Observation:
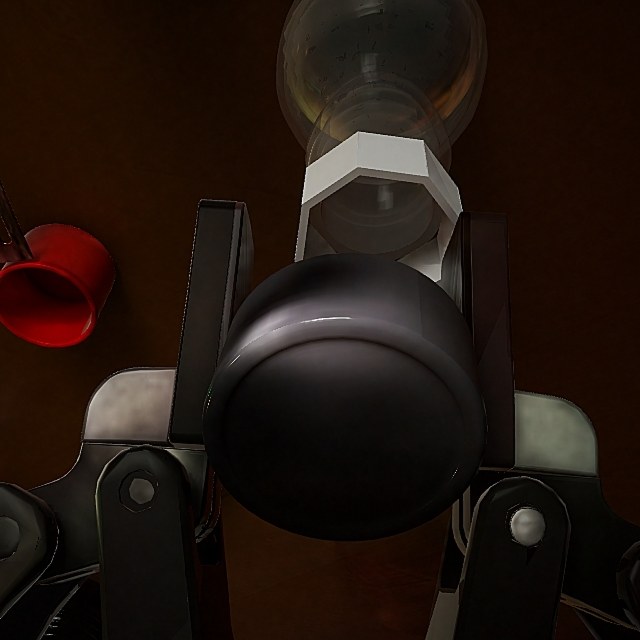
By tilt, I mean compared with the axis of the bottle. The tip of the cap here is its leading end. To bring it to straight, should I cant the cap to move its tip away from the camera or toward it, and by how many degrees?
Tip toward the camera, 6°

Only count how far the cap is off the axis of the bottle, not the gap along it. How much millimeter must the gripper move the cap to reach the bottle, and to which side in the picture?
5 mm to the right

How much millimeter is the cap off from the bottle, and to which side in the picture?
5 mm to the left

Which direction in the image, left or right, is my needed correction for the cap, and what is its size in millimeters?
Right, 5 mm
